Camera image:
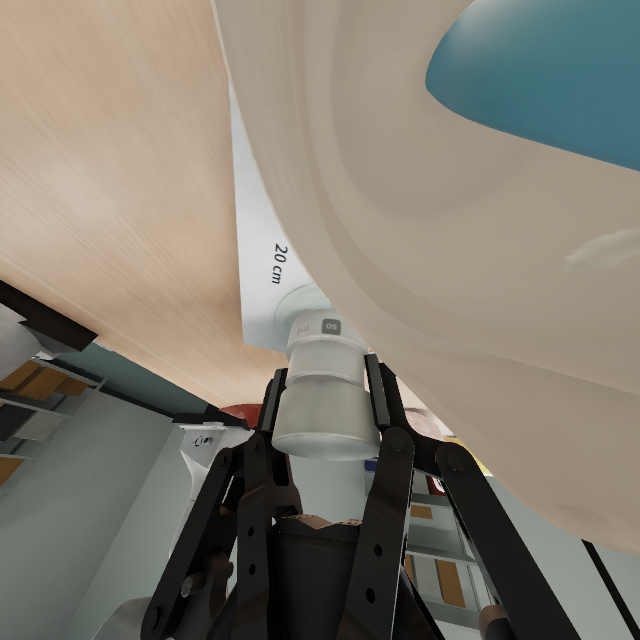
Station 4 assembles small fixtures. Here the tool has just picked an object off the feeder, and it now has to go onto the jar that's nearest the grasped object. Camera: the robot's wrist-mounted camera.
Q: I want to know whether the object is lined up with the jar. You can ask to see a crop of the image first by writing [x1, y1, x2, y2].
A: [240, 330, 410, 500]
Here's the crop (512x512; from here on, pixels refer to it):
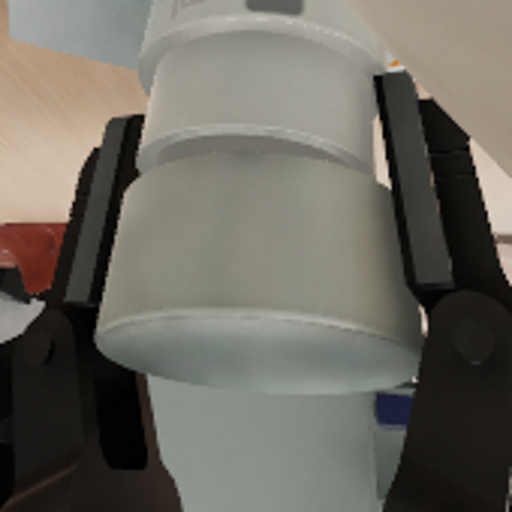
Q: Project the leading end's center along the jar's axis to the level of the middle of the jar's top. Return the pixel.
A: [264, 197]
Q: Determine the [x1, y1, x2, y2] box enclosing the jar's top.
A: [136, 126, 377, 220]
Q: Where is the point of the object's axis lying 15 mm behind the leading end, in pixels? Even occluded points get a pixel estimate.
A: [259, 307]
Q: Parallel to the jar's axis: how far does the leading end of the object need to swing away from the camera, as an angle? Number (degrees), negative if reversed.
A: -4
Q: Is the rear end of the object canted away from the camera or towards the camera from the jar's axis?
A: towards
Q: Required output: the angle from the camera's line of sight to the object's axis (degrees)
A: 68
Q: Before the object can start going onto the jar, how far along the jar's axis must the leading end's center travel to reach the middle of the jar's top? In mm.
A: 4.1 mm
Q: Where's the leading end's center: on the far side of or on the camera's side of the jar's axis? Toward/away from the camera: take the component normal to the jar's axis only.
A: far side
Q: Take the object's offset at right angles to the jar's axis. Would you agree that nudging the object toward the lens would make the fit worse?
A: No
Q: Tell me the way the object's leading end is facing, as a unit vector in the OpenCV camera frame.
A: [0.06, -0.71, 0.71]
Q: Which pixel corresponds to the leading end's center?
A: [262, 219]
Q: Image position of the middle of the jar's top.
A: [254, 180]
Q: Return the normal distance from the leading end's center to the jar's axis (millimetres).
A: 8.4
